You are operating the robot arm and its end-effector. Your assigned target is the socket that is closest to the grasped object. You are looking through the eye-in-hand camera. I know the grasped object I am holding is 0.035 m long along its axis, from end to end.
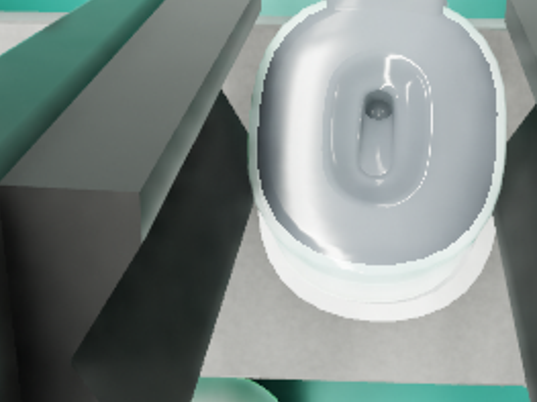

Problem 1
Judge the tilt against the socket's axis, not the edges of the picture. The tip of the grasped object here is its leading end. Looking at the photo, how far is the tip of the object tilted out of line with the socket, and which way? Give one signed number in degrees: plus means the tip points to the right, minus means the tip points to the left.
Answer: -2°
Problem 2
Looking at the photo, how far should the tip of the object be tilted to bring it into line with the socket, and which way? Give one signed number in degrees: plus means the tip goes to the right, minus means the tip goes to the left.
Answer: 2°
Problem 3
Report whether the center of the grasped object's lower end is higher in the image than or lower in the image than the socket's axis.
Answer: higher
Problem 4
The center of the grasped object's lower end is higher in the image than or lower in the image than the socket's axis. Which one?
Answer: higher
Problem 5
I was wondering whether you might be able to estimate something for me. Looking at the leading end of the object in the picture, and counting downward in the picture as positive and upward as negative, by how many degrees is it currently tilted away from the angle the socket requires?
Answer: +22°
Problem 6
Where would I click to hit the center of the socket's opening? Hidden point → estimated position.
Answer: (378, 195)
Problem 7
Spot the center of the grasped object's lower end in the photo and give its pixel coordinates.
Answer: (373, 189)
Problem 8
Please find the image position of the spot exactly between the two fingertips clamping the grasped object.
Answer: (378, 93)
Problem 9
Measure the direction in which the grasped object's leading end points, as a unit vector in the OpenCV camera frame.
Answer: [0.00, 0.15, 0.99]
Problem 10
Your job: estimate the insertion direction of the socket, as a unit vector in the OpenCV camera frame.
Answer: [0.05, -0.23, 0.97]
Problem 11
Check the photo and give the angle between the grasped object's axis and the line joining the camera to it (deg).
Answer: 10°
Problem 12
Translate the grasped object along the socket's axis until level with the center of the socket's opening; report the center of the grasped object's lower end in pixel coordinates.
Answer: (375, 181)
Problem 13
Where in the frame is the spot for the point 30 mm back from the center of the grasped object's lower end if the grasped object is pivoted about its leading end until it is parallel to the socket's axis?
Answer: (363, 248)
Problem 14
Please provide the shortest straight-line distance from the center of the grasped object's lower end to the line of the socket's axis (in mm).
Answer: 2.2 mm
